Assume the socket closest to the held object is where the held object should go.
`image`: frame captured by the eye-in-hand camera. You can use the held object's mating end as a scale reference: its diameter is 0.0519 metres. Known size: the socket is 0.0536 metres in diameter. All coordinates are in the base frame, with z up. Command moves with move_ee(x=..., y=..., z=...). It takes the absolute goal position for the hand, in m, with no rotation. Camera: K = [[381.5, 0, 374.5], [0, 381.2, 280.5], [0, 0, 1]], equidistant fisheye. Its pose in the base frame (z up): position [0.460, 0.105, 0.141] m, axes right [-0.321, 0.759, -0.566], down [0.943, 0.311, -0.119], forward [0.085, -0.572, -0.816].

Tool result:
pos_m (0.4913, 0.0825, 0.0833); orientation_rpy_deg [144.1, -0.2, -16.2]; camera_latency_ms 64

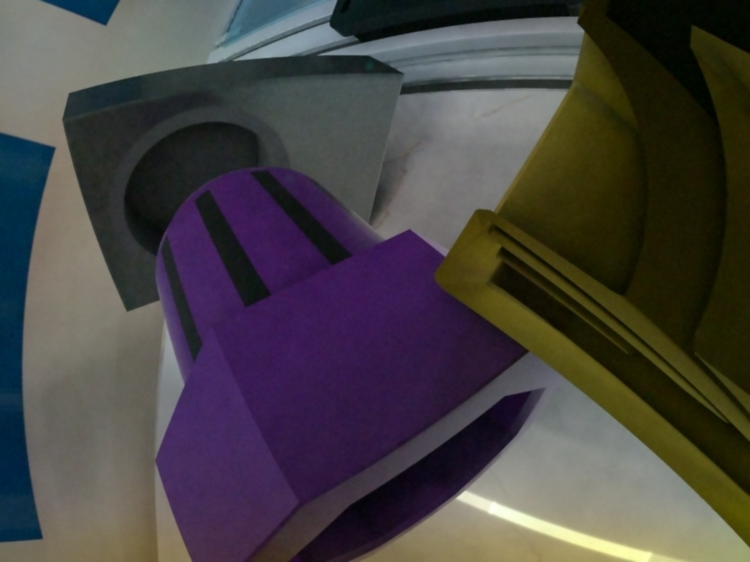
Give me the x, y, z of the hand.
(0.4913, 0.0825, 0.0833)

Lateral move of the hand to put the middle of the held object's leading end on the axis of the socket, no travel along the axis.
move_ee(x=0.4949, y=0.0809, z=0.0856)
